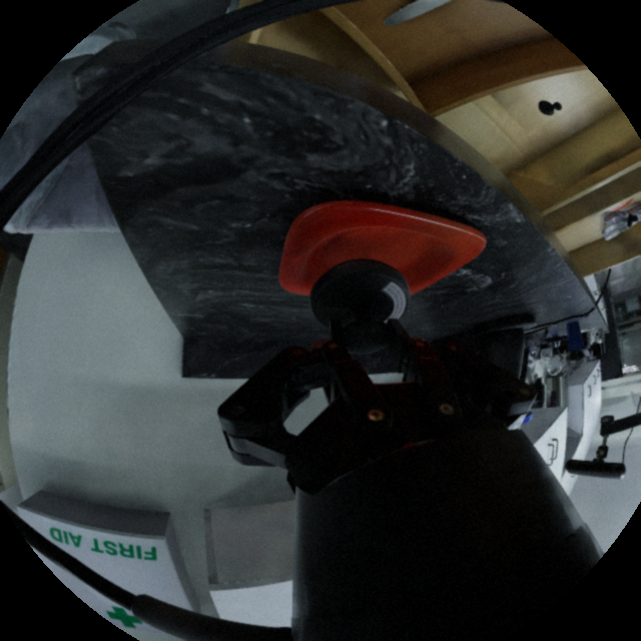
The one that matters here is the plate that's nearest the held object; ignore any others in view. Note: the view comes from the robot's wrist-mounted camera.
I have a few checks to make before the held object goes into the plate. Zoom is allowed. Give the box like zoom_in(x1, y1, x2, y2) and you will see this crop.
zoom_in(190, 110, 500, 420)
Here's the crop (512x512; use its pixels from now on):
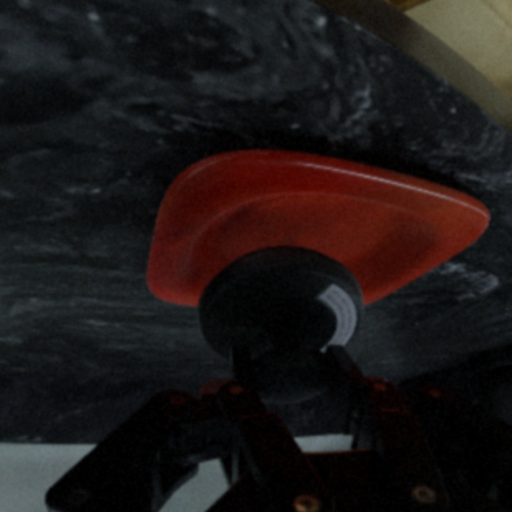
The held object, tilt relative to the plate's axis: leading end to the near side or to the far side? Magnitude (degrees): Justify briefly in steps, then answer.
If it were straight, the held object would be seen about 72° from end-on
It's seen about 47° from end-on
Its back end leans 72 - 47 = 25° to the near side, so its leading end points to the far side
Answer: Far side, 25 degrees
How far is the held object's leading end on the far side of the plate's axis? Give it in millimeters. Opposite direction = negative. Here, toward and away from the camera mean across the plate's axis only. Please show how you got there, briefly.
Leading end at (279, 302), plate at (307, 265)
Gap along the axis ≈ 20.1 mm
Pushed straight in, it lands at (275, 262)
Its miss has a component of 6.0 px to the near side
Scale that way ≈ 0.82 px/mm
Offset = 6.0 / 0.82 = 7.3 mm
Answer: -7.3
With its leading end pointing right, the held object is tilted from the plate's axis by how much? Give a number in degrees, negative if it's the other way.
-4
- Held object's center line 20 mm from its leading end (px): (284, 335)
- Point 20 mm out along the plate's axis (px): (311, 303)
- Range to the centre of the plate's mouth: 20.8 cm
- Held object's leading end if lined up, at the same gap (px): (311, 303)
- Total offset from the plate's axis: 16.8 mm
